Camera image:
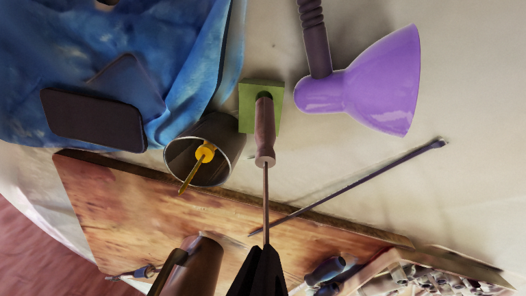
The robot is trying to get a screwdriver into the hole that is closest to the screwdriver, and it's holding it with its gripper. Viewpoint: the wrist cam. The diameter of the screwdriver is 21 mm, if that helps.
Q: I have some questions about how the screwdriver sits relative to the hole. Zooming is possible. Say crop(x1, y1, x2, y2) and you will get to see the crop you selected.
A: crop(220, 70, 320, 170)
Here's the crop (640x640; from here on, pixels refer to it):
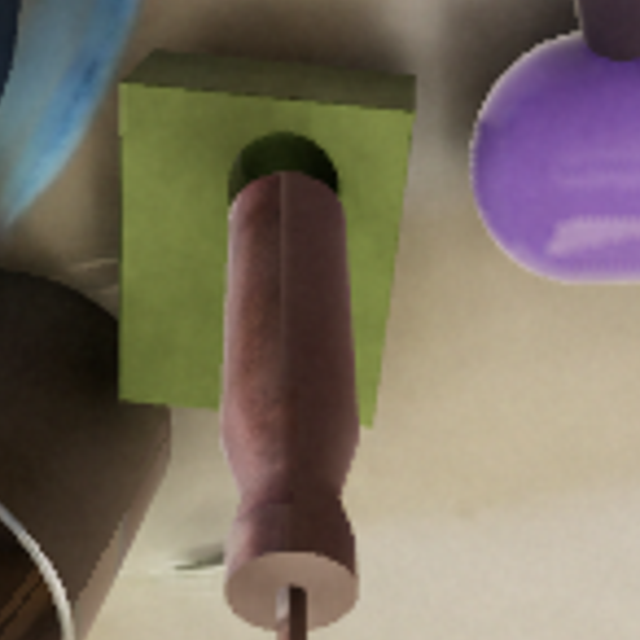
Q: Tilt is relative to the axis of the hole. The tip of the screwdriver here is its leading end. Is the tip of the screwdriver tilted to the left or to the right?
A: The tip is tilted to the left.
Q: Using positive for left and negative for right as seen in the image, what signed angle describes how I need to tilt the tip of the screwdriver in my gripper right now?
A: -10°
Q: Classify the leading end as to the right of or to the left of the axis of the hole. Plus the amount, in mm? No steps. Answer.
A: 2 mm right
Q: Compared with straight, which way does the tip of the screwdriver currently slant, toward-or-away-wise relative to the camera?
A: Toward the camera
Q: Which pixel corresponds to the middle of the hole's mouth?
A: [283, 189]
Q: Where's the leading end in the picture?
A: [287, 209]
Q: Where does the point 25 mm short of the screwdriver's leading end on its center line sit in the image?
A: [288, 297]
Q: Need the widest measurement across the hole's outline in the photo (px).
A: 114
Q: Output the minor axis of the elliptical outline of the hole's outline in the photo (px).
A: 110
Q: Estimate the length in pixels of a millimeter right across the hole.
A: 5.2
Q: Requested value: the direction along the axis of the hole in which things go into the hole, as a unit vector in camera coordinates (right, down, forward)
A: [0.10, -0.51, 0.86]
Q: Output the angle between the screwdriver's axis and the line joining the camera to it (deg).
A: 35
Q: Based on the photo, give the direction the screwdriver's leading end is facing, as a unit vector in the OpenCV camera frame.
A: [0.00, -0.75, 0.66]
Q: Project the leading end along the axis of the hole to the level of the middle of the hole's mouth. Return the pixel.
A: [293, 190]
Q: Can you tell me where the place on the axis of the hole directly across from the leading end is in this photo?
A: [277, 209]
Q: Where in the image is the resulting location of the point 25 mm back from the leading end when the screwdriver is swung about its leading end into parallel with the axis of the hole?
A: [273, 254]
